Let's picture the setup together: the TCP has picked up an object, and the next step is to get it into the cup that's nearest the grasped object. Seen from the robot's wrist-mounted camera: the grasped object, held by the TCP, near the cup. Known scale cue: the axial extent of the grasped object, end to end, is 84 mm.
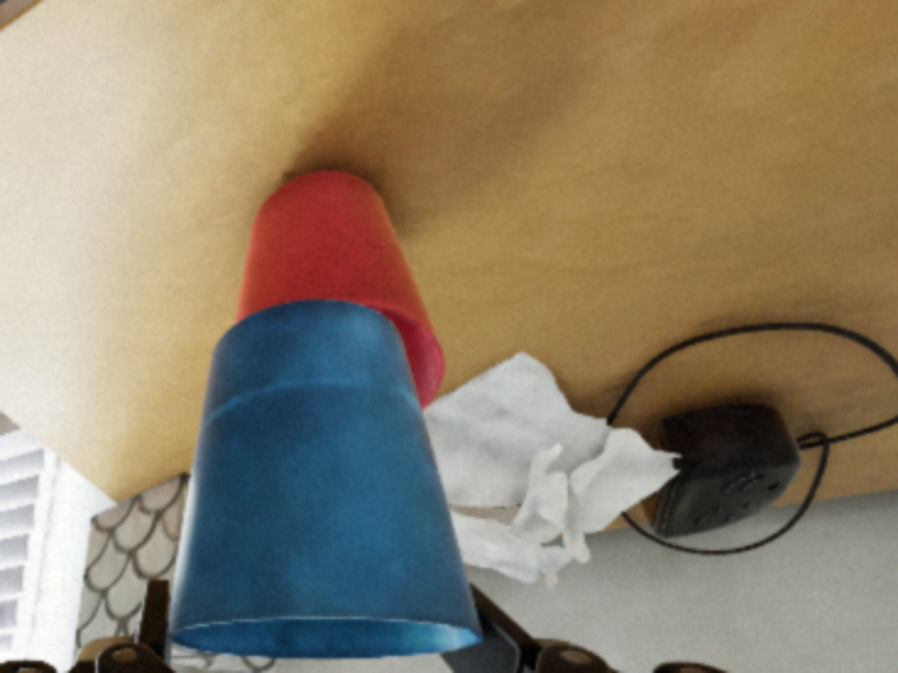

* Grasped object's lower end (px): (304, 362)
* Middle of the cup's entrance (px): (330, 389)
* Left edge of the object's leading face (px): (212, 373)
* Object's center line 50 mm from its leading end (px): (310, 518)
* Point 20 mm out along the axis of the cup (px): (334, 434)
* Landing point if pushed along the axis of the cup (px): (301, 323)
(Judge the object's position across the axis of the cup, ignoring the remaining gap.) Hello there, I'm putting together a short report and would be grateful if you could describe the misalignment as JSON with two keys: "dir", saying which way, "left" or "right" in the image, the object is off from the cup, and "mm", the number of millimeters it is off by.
{"dir": "left", "mm": 8}
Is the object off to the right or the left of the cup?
It's off to the left.
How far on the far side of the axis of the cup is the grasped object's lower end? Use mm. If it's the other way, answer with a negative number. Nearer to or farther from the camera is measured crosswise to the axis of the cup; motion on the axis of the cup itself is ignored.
-34
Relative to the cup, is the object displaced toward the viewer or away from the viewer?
Toward the viewer
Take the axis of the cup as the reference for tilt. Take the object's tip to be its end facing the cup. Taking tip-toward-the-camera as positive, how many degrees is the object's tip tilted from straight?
8 degrees
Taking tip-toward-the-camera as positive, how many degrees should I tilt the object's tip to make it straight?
-8 degrees
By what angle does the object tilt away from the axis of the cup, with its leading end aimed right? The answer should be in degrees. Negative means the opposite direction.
1
